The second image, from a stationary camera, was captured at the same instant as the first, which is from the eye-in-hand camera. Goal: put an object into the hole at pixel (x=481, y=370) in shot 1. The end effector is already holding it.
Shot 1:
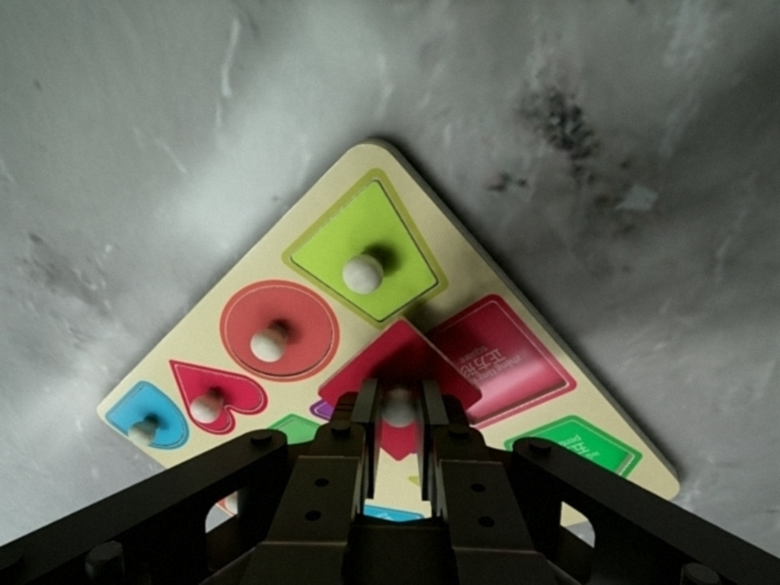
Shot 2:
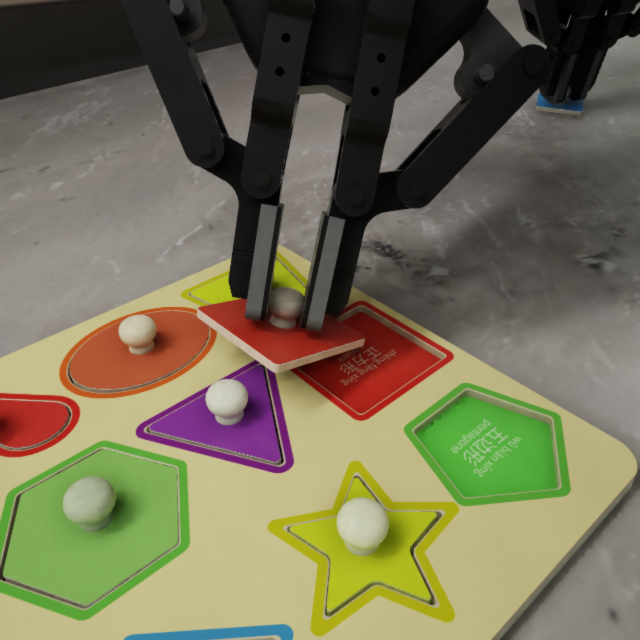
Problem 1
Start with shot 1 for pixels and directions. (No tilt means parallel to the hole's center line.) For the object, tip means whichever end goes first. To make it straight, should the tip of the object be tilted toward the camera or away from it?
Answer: The tip should be tilted 13° toward the camera.
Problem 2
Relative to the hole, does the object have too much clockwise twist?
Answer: No.
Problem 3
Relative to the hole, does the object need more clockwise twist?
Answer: Yes.
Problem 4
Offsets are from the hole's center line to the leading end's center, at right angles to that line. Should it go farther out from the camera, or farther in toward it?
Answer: Farther in toward the camera, 6.2 mm.
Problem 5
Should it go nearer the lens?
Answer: Yes
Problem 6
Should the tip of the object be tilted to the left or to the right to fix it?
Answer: The tip should be tilted to the right.
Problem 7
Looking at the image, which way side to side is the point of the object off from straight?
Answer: Left
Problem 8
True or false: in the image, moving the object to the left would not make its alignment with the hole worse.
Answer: False
